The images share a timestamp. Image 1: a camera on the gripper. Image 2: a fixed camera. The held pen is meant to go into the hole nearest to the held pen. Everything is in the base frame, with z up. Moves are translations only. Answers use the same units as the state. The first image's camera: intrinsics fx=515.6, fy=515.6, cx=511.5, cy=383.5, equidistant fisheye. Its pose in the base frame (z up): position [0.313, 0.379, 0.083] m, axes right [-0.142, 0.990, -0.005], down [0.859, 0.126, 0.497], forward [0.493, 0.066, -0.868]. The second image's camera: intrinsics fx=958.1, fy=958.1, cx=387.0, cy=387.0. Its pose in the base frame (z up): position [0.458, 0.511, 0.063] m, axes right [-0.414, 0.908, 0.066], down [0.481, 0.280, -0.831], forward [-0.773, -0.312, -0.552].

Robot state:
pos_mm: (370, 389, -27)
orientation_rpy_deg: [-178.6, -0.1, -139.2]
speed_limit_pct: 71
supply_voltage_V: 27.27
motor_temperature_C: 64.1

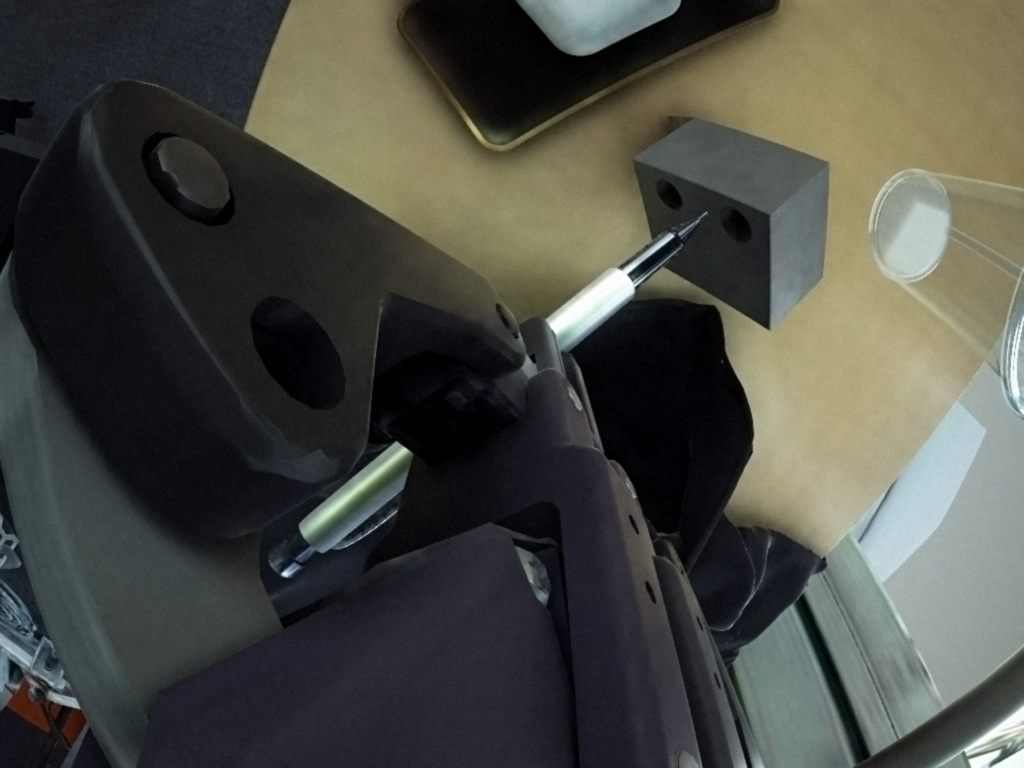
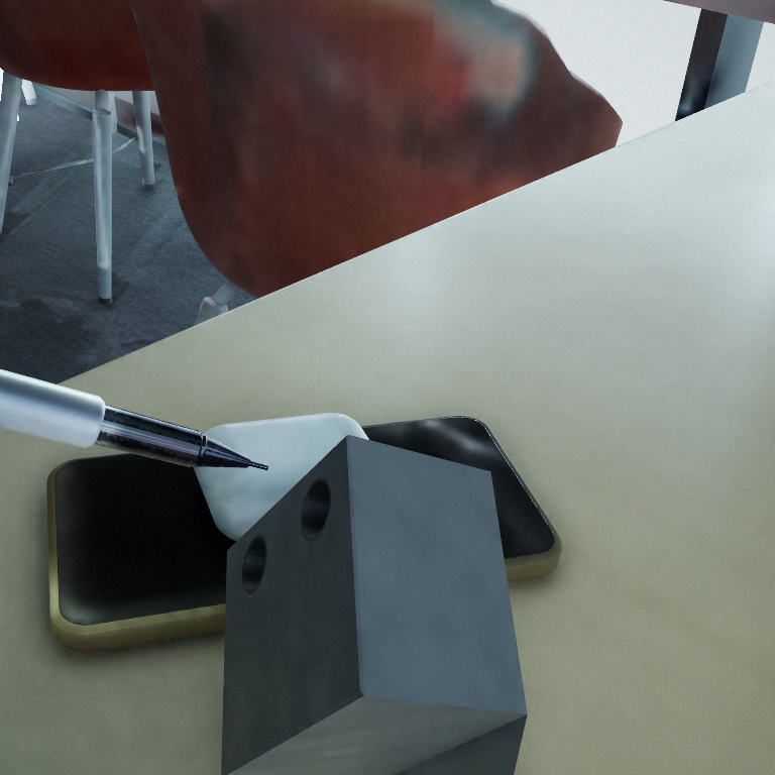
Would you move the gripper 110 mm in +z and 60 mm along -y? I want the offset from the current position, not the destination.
(0, -60, 110)
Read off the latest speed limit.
71%
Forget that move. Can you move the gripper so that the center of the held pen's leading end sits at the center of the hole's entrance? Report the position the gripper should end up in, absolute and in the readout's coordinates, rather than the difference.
(372, 401, -31)
